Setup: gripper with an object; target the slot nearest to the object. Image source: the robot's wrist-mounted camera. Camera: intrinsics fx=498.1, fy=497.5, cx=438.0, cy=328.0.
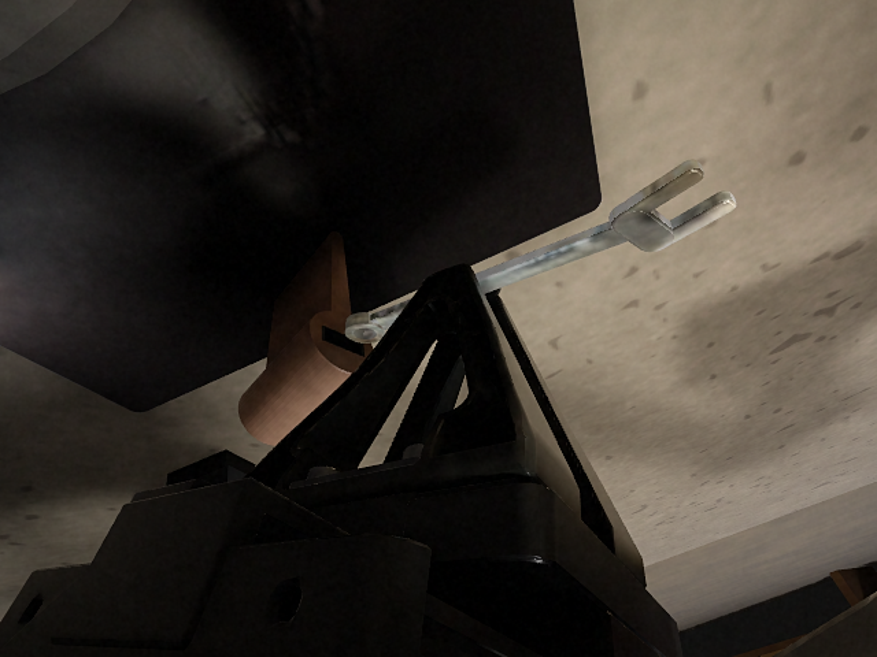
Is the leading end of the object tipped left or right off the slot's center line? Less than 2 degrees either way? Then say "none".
Left

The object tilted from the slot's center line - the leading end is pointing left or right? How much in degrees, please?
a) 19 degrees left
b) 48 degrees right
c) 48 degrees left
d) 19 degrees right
a

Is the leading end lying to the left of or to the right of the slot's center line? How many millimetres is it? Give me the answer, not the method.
0.0 mm

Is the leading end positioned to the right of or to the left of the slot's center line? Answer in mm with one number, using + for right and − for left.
0.0

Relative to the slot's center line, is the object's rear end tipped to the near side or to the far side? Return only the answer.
Near side

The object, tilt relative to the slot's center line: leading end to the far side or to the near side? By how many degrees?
Far side, 5 degrees

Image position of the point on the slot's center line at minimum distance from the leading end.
[350, 334]

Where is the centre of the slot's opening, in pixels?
[343, 341]

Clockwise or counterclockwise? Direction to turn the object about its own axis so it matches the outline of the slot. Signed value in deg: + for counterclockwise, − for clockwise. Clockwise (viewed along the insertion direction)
-4

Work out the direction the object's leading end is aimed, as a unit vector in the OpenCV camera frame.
[-0.83, 0.29, 0.48]

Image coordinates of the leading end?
[350, 333]

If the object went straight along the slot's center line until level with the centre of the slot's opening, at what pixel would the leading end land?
[343, 341]

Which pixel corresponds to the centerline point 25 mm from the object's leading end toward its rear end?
[414, 310]

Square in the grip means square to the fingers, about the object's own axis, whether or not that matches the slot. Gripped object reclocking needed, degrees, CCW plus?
-14°

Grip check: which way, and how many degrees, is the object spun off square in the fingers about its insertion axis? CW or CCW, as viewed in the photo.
CCW 14°
